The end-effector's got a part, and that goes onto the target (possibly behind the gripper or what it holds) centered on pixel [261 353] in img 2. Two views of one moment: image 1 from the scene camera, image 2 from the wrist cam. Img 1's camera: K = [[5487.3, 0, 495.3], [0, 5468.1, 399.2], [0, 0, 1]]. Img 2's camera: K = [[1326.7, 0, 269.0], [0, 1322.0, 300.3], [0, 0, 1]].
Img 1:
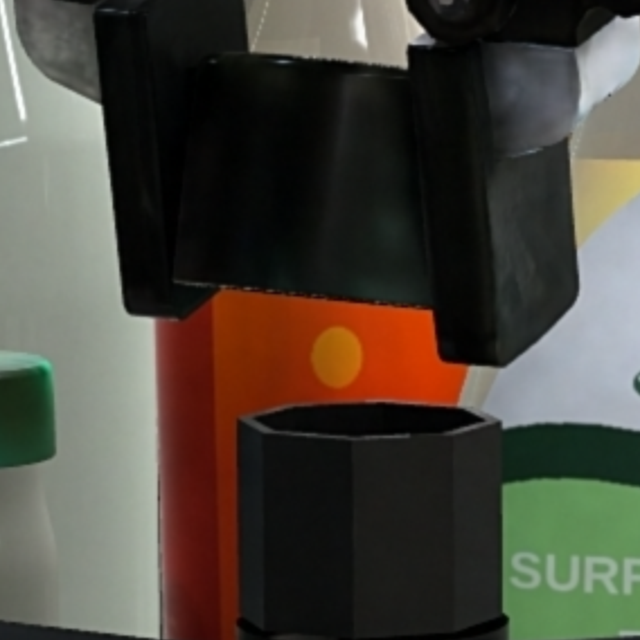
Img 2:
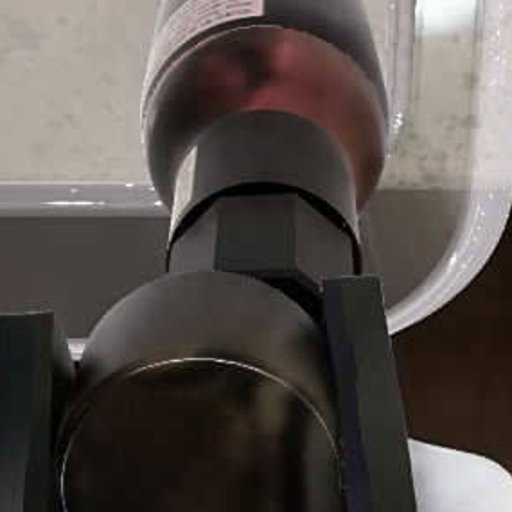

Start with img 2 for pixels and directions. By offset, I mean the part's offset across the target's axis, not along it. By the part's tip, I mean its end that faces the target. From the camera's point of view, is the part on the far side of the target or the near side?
The near side
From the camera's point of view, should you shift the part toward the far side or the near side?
The far side
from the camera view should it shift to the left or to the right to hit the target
to the right
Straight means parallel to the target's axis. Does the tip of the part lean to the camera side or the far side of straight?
It leans to the far side, by 10°.
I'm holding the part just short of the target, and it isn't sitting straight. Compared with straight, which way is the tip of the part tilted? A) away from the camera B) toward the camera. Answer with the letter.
A
